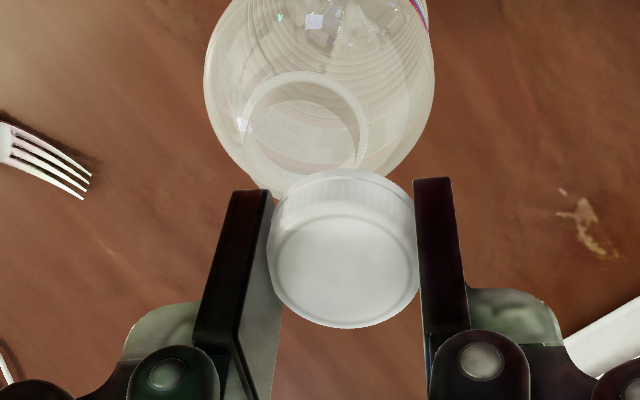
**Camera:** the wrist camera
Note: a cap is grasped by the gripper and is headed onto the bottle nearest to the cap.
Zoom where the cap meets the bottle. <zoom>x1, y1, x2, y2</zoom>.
<zoom>220, 0, 580, 360</zoom>
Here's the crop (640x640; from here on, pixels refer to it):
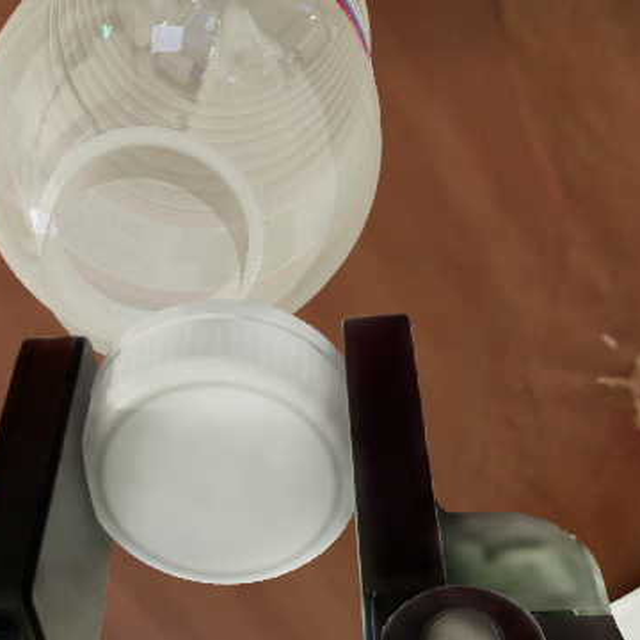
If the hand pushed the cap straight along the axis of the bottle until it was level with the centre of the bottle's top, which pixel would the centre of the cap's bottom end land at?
[236, 317]
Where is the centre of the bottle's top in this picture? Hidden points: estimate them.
[139, 273]
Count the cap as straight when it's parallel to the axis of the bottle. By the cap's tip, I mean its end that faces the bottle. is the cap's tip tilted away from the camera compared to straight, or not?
no
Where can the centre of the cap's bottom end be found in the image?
[225, 416]
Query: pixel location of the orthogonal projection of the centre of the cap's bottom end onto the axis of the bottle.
[112, 367]
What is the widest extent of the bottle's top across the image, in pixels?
205
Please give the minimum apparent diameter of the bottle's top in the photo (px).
184
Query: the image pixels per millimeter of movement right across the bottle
8.3
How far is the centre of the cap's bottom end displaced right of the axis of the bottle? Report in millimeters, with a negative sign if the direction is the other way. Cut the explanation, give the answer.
12.7
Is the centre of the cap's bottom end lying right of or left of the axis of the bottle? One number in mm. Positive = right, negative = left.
12.7
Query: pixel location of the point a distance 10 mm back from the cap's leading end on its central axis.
[219, 473]
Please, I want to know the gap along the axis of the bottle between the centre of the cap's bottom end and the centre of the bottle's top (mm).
23.8
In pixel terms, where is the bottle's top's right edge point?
[239, 293]
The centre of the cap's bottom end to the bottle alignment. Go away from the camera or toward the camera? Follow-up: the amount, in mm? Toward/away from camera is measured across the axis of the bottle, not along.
3.1 mm toward
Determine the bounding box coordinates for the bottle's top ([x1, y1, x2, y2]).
[39, 177, 241, 363]
